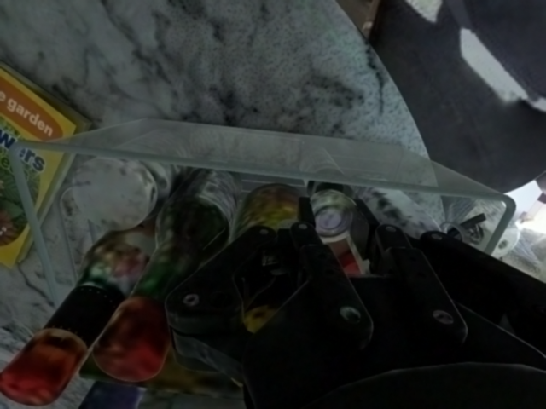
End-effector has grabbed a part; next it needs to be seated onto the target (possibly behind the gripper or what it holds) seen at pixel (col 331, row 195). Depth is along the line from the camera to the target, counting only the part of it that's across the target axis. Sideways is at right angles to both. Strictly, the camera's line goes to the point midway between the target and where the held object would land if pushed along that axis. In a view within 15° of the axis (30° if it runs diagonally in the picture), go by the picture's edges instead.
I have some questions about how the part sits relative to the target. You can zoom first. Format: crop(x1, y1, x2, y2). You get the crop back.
crop(270, 150, 370, 250)
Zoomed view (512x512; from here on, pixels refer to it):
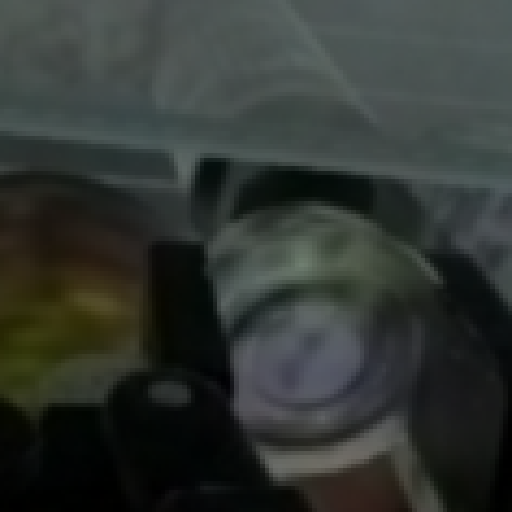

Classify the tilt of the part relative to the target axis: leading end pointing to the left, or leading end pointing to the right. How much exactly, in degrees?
right, 5°

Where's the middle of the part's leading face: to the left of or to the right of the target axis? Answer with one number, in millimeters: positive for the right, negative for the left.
-6.1

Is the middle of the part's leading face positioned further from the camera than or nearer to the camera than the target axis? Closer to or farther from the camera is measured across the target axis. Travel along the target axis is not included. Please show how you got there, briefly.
Leading end at [292, 300], target at [314, 231]
Gap along the axis ≈ 6.6 mm
Pushed straight on, it lands at [282, 278]
Its miss has a component of 29.2 px further from the camera
Scale that way ≈ 6.95 px/mm
Offset = 29.2 / 6.95 = 4.2 mm
So: further

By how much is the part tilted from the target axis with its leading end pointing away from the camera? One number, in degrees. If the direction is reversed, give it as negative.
-6
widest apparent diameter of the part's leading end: 230 px
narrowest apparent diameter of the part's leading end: 187 px
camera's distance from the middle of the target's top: 18.1 cm
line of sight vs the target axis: 26°
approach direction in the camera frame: [0.00, -0.42, 0.91]
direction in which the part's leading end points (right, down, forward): [0.02, -0.54, 0.84]
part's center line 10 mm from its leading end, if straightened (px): [307, 337]
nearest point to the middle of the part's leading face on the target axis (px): [324, 252]
